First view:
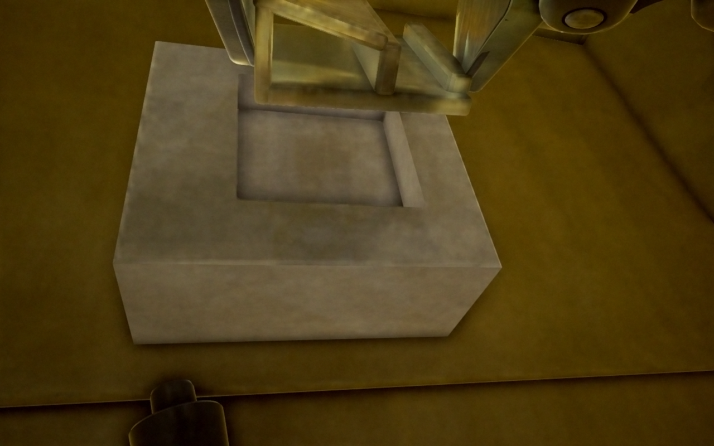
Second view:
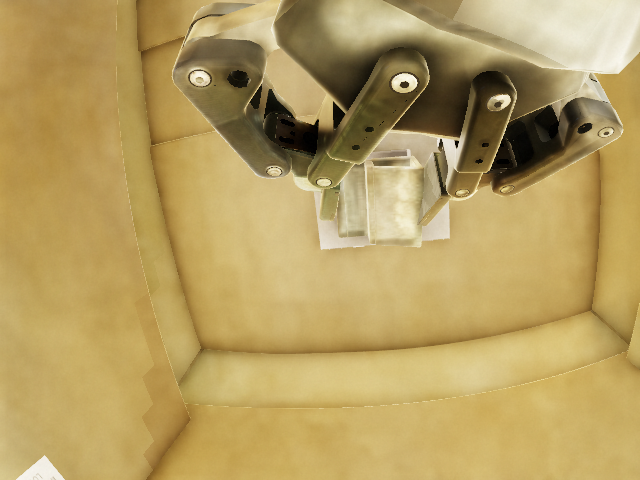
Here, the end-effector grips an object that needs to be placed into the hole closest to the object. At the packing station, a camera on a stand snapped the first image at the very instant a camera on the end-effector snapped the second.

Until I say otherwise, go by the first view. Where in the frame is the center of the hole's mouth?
(326, 136)
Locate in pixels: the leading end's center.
(349, 73)
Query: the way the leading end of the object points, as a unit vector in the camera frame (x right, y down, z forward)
[-0.13, 0.81, 0.57]
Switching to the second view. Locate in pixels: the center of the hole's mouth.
(376, 190)
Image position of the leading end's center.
(374, 196)
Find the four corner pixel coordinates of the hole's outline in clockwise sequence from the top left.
(334, 155), (410, 149), (415, 224), (342, 230)
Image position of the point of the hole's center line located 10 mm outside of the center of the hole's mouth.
(377, 192)
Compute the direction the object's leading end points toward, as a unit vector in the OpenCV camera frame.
[0.01, -0.53, 0.85]
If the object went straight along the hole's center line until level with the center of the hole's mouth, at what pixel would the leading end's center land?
(372, 191)
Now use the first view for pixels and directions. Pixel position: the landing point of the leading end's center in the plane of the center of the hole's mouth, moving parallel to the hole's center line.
(334, 135)
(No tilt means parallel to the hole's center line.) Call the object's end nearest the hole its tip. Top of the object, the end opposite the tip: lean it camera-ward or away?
Camera-ward
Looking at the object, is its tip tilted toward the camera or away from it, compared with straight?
toward
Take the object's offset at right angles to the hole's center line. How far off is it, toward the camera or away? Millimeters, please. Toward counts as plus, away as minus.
-1 mm
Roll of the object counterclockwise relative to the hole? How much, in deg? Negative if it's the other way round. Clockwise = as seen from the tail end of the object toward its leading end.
-1
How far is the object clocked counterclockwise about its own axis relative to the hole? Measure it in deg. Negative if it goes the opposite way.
-1
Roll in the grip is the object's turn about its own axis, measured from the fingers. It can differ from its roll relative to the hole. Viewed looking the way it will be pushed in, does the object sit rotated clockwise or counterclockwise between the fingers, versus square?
counterclockwise
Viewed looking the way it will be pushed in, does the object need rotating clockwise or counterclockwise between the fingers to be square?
clockwise
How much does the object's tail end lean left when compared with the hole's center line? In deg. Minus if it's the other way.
+7
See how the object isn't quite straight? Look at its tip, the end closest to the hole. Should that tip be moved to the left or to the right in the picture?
Left
